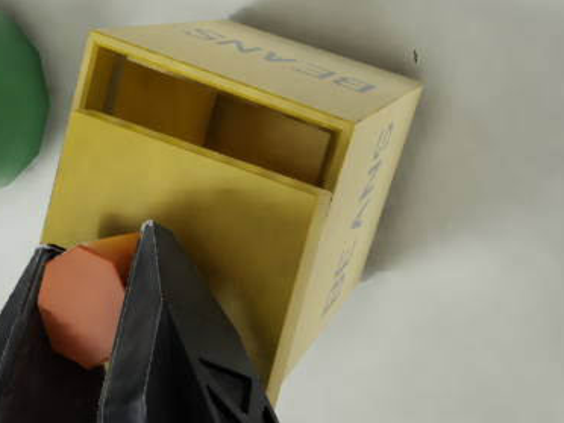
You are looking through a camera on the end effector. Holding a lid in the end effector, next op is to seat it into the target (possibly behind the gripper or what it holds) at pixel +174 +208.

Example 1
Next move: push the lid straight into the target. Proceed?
Not yet. Tilt the lid's rear end 4.4° right and 8.5° down in the image, pivoting on its leading end. Twist it 4.2° clockwise, as seen from its rear end. Shift the lid 4.7 mm left and 9.0 mm up in the image. Then guide it straight in.
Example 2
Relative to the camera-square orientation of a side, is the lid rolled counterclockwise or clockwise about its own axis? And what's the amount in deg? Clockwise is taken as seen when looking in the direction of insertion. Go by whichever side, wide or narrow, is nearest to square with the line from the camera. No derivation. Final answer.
clockwise, 35.5°
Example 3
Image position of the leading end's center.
(173, 278)
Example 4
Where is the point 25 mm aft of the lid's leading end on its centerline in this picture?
(85, 305)
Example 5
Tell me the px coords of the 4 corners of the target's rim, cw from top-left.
(95, 42), (339, 130), (260, 387), (41, 272)
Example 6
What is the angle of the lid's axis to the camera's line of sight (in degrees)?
31.4°
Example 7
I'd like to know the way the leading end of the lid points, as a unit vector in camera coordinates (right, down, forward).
[0.53, 0.08, 0.85]
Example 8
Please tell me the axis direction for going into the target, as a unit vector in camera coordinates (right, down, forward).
[0.47, -0.07, 0.88]
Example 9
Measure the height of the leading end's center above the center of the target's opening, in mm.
10.0 mm
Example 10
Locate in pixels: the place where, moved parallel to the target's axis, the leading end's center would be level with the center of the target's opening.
(198, 261)
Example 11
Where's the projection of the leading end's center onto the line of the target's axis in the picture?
(149, 222)
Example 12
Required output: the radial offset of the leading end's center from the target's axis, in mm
10.1 mm
